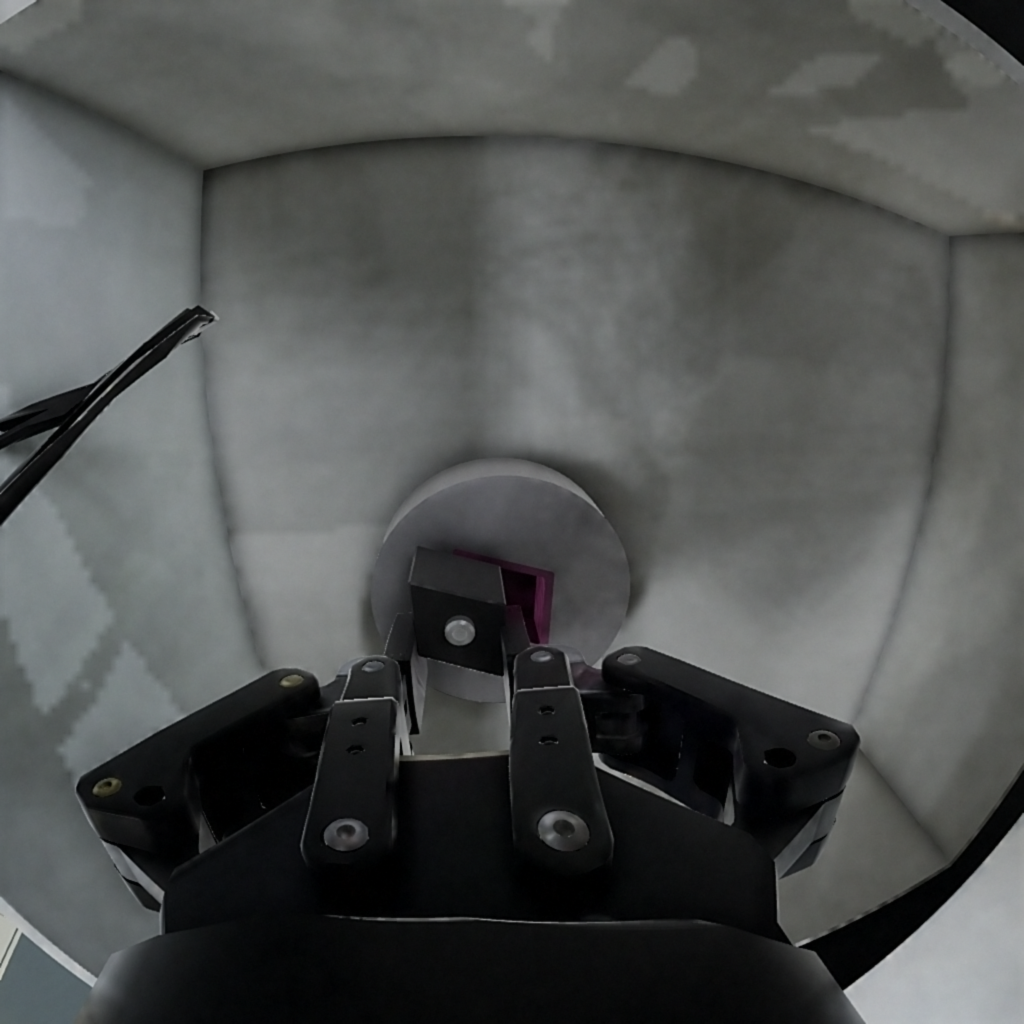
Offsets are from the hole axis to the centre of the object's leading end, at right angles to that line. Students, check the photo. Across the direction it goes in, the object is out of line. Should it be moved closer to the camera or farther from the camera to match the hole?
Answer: Farther

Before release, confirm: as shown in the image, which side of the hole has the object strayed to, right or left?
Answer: Left

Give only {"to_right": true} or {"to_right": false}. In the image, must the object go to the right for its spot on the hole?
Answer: {"to_right": true}
